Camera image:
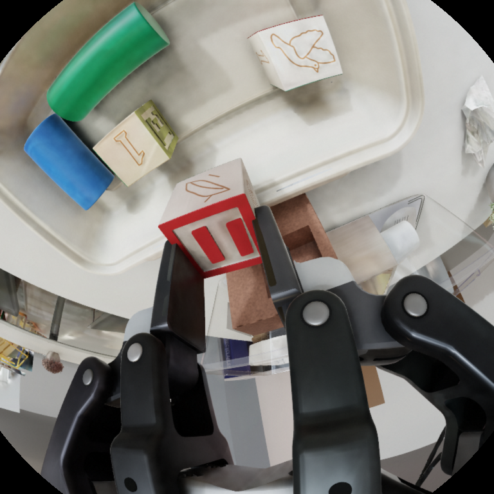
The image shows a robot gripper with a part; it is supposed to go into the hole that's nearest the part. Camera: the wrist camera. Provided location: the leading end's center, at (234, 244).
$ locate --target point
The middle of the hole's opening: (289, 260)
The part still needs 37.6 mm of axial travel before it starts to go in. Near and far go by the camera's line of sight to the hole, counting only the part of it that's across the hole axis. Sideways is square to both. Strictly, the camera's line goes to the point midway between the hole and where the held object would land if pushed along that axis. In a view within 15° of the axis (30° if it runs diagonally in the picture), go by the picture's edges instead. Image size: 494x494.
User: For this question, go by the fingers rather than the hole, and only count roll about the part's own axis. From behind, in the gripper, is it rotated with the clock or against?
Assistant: with

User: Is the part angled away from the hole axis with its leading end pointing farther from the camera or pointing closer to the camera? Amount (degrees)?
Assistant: Closer, 6 deg

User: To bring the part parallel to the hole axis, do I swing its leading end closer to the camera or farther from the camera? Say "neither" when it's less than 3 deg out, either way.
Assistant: Farther

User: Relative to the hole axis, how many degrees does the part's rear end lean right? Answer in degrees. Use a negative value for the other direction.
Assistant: 12

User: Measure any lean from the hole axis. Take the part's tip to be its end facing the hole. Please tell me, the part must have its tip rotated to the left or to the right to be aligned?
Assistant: To the right.
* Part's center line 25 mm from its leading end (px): (208, 197)
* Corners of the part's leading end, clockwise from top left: (206, 232), (263, 213), (272, 260), (200, 279)
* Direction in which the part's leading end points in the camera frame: [0.33, 0.67, 0.67]
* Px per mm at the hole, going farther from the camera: 1.5
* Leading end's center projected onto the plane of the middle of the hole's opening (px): (268, 277)
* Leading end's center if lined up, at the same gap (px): (262, 221)
